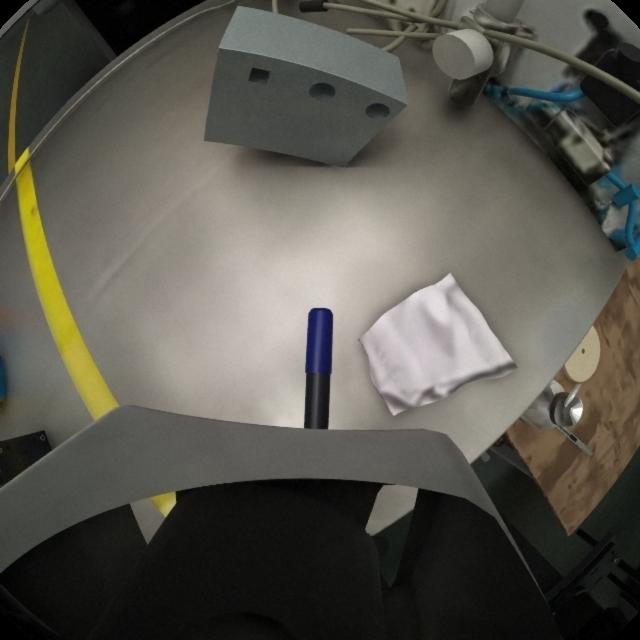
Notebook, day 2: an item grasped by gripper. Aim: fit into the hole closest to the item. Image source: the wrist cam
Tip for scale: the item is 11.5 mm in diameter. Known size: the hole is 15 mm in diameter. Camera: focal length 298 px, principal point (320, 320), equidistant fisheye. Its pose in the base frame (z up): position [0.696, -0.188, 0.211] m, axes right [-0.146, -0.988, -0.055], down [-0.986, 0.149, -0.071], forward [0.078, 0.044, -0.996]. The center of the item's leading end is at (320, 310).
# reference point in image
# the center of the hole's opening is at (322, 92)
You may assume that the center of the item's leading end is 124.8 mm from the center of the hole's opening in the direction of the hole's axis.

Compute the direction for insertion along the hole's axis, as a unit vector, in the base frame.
[0.99, -0.17, 0.00]
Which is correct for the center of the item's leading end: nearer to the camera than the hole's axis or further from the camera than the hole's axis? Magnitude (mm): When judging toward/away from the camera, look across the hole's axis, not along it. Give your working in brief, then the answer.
Leading end at (320, 310), hole at (322, 92)
Gap along the axis ≈ 124.8 mm
Pushed straight in, it lands at (326, 99)
Its miss has a component of 7.8 px further from the camera
Scale that way ≈ 1.15 px/mm
Offset = 7.8 / 1.15 = 6.8 mm
Answer: further, 6.8 mm
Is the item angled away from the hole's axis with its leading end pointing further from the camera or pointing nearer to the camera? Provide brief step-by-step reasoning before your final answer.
Leading end at (320, 310)
50 mm back along its center line: (316, 423)
If it were straight, that would be at (318, 420)
The difference has a component of 3.8 px nearer to the camera
At about 0.6 px/mm, that's 3.8 / 0.6 = 6.3 mm
Its tail end leans asin(6.3 / 50) = 7° that way, so its leading end points further from the camera
Answer: further
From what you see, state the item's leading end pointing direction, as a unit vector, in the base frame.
[0.98, -0.18, -0.13]
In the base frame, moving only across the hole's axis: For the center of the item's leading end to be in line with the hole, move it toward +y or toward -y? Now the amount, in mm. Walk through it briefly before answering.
Move to the right ≈ -2.2 mm, along [-0.17, -0.98, -0.06]
Move further from the camera ≈ -6.8 mm, along [0.01, 0.06, -1.00]
y: -2.2 × -0.98 + -6.8 × 0.06 = 1.7 mm
Answer: +y, 1.7 mm
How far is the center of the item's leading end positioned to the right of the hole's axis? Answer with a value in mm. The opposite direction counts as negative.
+2.2
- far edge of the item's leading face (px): (320, 312)
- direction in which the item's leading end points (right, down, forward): [0.04, -0.98, 0.20]
